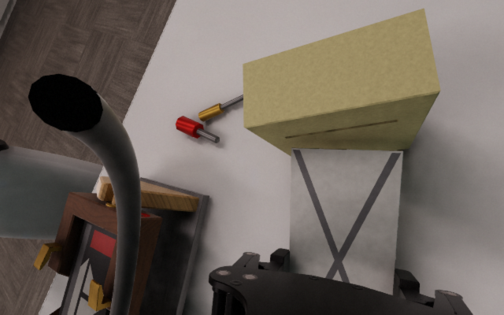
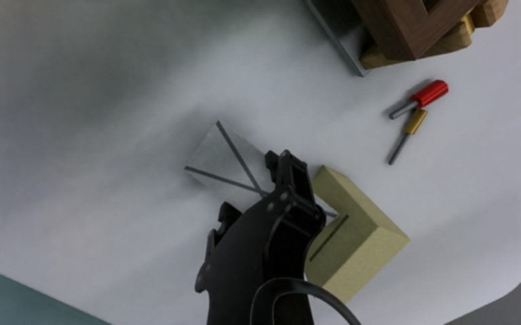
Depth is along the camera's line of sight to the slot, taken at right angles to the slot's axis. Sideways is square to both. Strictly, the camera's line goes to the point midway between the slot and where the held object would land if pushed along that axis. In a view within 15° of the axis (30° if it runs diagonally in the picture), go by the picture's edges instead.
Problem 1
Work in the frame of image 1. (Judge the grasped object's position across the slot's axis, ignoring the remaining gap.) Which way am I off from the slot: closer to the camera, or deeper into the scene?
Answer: Deeper into the scene.

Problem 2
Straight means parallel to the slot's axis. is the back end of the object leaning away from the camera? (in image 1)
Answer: yes

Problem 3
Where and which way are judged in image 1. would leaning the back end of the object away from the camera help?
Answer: no

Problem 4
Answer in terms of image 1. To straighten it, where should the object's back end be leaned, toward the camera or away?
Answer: It should be leaned toward the camera.

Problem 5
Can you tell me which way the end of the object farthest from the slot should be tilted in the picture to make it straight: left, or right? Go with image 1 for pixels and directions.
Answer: Right

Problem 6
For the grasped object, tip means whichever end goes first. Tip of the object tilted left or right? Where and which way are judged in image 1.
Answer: Right

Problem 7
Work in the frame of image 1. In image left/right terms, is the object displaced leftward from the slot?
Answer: No

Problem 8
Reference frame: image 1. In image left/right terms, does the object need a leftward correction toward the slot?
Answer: Yes
